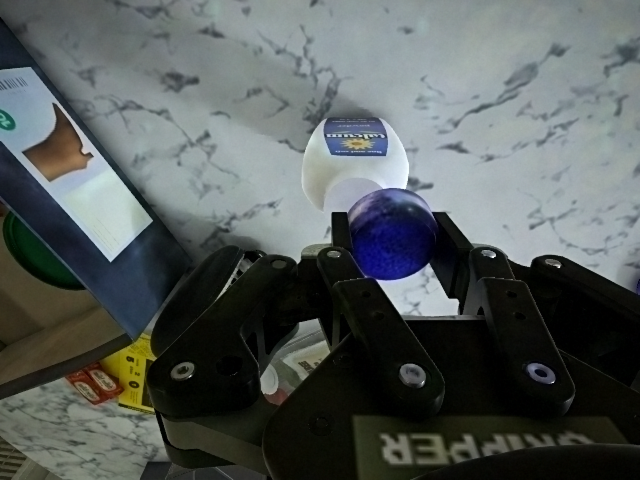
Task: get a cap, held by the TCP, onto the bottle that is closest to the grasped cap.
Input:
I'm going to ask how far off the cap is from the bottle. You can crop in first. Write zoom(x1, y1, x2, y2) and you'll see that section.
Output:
zoom(280, 110, 490, 320)
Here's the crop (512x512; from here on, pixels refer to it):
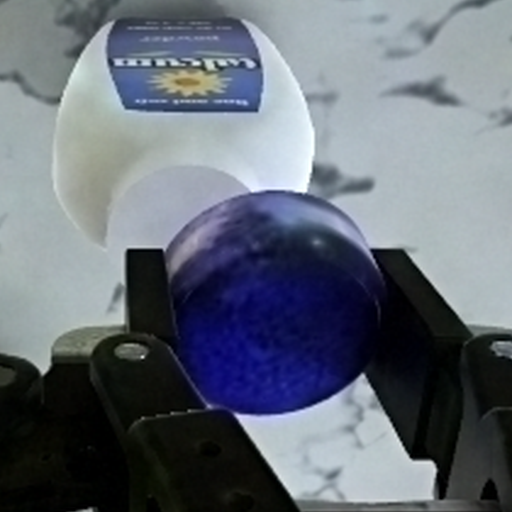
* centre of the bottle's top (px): (186, 241)
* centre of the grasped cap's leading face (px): (261, 284)
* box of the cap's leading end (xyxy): [153, 189, 371, 366]
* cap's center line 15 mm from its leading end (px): (274, 333)
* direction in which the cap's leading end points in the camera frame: [-0.01, -0.59, 0.81]
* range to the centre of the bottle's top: 20.5 cm
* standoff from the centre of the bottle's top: 36.4 mm
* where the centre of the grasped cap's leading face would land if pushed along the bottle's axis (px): (245, 207)
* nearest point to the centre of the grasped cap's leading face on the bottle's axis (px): (190, 322)

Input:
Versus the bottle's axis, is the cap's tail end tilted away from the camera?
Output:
yes

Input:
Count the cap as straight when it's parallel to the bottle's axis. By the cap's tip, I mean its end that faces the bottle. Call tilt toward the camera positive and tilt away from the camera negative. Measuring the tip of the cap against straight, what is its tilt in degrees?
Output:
+7.0°

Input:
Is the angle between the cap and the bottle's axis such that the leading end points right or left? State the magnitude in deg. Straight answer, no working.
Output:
left, 2.8 degrees

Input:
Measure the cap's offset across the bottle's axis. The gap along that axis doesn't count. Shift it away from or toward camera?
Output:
Away
